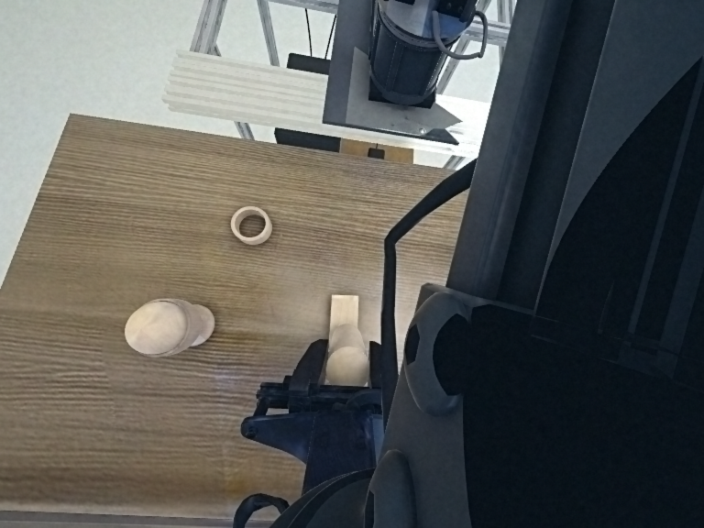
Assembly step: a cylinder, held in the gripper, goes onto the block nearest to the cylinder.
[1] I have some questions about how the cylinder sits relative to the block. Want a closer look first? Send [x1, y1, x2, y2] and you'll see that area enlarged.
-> [250, 280, 400, 430]
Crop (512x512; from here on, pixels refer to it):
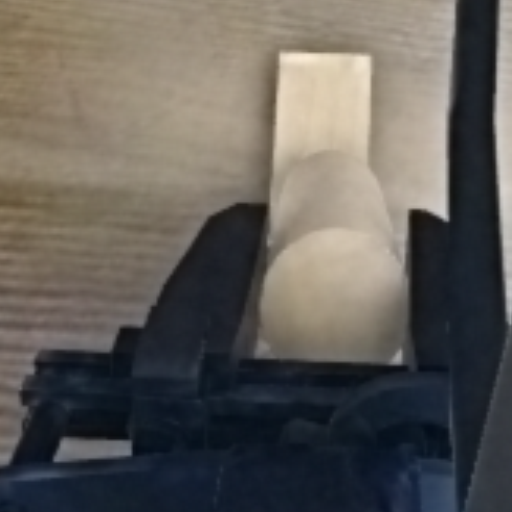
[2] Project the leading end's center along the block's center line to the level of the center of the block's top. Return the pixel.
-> (328, 197)
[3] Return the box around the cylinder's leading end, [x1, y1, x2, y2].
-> [280, 150, 381, 251]
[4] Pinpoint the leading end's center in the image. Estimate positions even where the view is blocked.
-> (331, 200)
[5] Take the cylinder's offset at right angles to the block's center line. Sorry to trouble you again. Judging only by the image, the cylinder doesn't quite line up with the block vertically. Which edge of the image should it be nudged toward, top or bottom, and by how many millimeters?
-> Top, 14.9 mm
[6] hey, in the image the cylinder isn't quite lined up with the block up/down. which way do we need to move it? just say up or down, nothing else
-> up
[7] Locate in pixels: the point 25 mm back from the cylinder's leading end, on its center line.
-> (331, 221)
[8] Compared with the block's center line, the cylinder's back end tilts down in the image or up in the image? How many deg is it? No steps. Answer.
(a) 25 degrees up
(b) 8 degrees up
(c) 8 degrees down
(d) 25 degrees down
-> c
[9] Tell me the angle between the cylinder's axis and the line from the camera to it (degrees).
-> 13
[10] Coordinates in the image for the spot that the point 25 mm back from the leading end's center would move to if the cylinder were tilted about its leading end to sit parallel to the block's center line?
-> (338, 208)
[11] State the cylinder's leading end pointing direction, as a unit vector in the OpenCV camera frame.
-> [-0.03, 0.07, 1.00]
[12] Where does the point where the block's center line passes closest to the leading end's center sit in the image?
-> (324, 149)
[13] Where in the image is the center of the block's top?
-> (321, 148)
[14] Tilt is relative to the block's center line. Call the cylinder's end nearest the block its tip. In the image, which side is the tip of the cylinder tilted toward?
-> Right
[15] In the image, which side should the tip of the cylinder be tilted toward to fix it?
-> Left
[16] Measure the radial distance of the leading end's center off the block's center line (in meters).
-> 0.0151
